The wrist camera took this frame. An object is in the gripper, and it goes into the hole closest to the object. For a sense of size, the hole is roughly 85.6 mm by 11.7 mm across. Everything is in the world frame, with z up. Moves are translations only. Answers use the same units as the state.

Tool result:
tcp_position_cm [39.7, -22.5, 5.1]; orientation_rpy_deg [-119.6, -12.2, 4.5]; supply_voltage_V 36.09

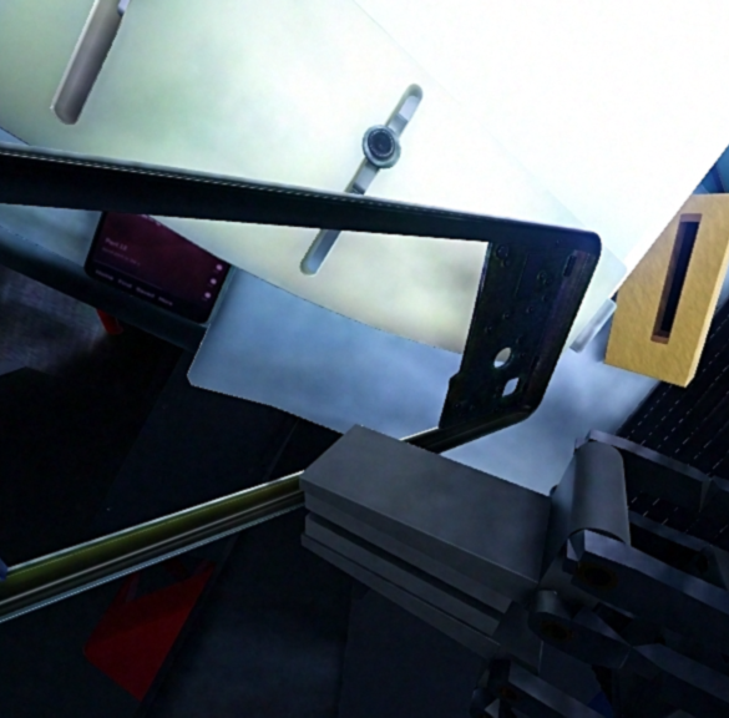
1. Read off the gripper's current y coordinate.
-22.5
